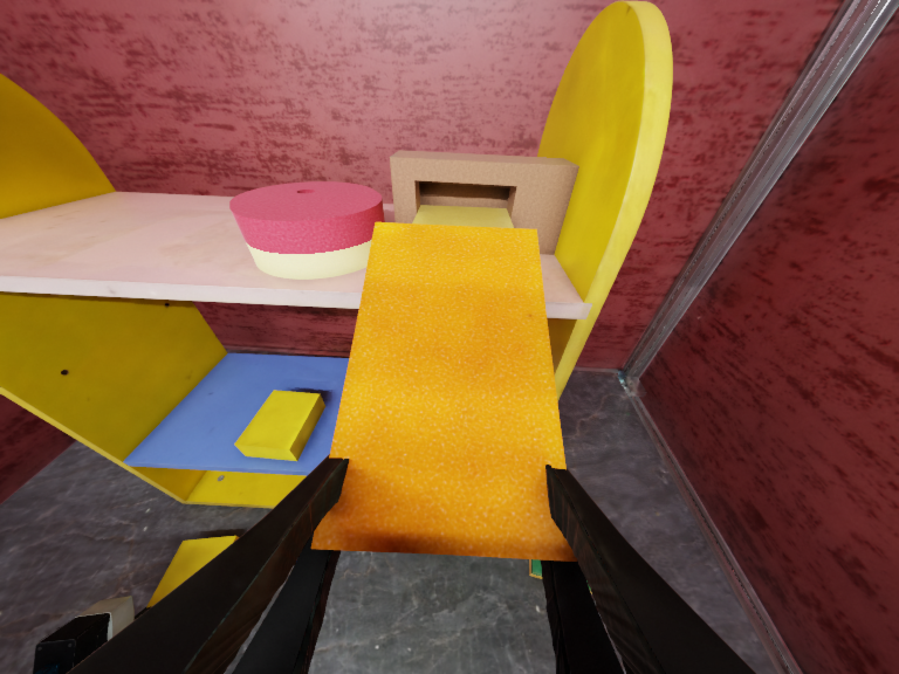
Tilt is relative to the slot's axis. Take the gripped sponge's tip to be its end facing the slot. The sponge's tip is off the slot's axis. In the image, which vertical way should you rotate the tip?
Down

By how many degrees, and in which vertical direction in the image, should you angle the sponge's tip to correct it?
26° down

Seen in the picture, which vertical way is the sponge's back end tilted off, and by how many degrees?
Down, 26°

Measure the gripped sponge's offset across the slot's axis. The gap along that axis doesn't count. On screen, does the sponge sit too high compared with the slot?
Yes

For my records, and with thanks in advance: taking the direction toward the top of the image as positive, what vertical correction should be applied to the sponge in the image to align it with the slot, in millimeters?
-2.4 mm

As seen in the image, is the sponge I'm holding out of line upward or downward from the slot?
upward

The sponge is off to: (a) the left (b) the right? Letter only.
a

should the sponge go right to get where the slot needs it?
yes
